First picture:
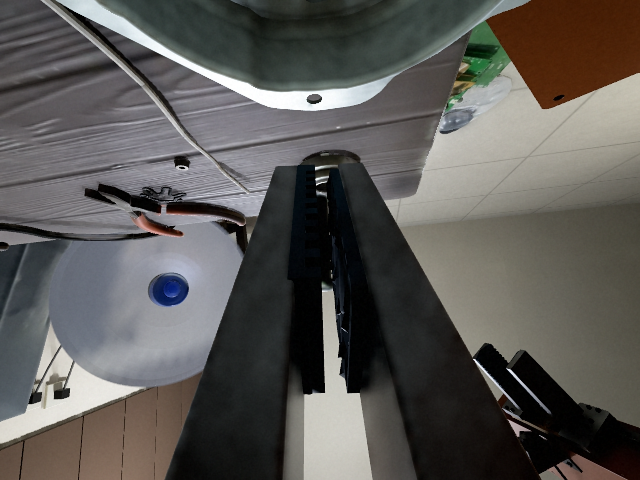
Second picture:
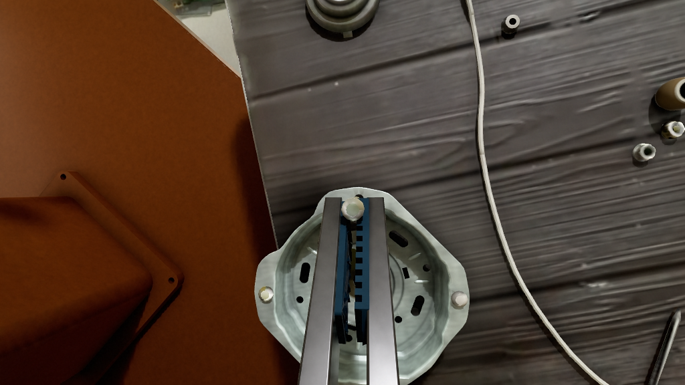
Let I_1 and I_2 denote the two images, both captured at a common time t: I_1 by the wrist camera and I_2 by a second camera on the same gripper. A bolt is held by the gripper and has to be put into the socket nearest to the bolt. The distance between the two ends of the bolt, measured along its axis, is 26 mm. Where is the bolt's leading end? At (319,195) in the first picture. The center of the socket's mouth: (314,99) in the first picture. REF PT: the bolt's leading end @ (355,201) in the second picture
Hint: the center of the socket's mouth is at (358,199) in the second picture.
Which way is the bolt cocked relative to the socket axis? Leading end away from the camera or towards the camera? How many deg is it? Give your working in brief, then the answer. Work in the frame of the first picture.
If it were straight, the bolt would be seen about 71° from end-on
It's seen about 67° from end-on
Its tail end leans 71 - 67 = 4° towards the camera, so its leading end points away from the camera
=> away, 4°

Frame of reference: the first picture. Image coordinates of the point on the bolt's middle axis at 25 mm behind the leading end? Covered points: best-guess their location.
(323,286)

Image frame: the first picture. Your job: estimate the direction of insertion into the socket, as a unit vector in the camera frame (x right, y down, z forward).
[-0.06, -0.98, 0.19]

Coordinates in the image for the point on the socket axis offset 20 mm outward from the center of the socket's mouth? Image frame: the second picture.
(356,200)

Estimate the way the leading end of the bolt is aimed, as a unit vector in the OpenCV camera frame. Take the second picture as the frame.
[0.08, -0.07, 0.99]

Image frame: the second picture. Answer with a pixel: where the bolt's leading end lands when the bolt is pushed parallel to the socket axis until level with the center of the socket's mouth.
(359,199)

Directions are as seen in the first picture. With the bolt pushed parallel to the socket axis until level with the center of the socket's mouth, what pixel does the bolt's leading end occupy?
(313,98)

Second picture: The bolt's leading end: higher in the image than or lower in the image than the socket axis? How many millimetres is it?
lower, 0.1 mm
